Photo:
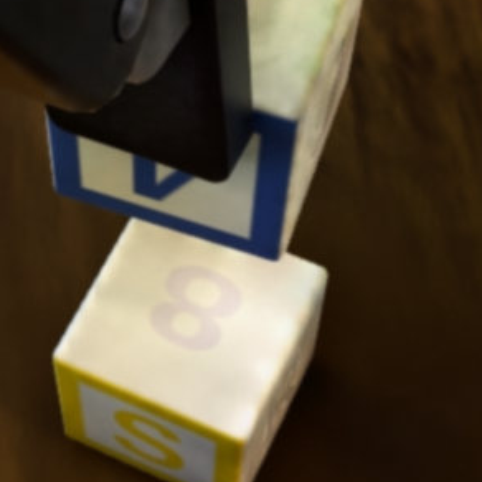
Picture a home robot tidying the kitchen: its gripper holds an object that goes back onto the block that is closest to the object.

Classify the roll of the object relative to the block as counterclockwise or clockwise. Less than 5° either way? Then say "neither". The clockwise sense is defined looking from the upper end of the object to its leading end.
counterclockwise
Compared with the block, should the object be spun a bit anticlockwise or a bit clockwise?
clockwise
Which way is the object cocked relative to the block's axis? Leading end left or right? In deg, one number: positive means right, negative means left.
0
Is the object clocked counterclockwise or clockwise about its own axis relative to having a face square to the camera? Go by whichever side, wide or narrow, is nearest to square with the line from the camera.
clockwise
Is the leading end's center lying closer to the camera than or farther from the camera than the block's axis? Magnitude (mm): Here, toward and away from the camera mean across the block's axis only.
farther, 11.3 mm
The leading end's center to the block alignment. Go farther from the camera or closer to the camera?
closer
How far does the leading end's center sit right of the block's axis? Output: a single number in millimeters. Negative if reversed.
+0.8
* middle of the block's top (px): (192, 311)
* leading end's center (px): (204, 135)
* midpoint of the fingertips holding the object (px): (218, 20)
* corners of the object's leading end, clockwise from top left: (134, 15), (349, 76), (280, 267), (51, 197)
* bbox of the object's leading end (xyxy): [51, 15, 349, 267]
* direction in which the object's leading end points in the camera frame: [-0.01, 0.50, 0.86]
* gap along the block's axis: 27.1 mm
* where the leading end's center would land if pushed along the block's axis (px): (200, 240)
